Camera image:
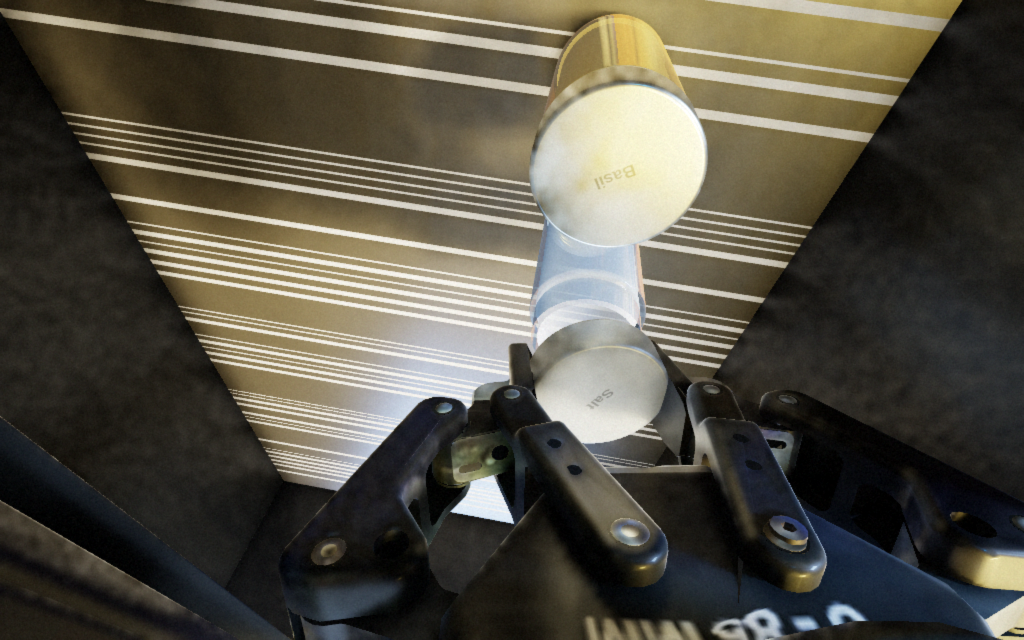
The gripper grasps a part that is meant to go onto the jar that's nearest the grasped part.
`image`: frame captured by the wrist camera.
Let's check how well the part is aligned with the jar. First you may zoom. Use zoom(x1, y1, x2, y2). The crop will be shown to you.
zoom(490, 260, 750, 520)
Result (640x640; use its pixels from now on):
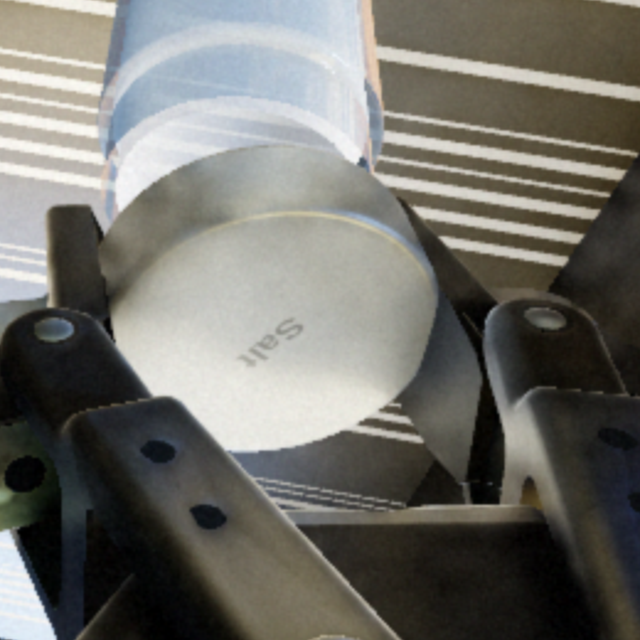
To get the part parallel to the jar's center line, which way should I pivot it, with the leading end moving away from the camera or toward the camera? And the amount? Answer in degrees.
Toward, 7.8°
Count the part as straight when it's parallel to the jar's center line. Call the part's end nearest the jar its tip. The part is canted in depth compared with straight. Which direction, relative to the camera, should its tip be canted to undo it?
Toward the camera
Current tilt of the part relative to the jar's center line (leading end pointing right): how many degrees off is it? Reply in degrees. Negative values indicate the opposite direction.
-11.4
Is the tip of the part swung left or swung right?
It's swung left.
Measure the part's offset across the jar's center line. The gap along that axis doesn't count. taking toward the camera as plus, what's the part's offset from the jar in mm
-3.1 mm
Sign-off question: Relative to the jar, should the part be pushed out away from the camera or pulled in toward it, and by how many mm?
In toward the camera, 3.1 mm
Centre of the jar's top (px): x=236, y=145
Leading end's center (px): x=251, y=274
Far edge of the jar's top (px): x=235, y=238
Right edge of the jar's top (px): x=380, y=149
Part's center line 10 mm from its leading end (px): x=265, y=325
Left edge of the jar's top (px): x=99, y=142
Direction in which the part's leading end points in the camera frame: [-0.04, -0.57, 0.82]
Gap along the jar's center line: 22.7 mm
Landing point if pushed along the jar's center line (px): x=253, y=160
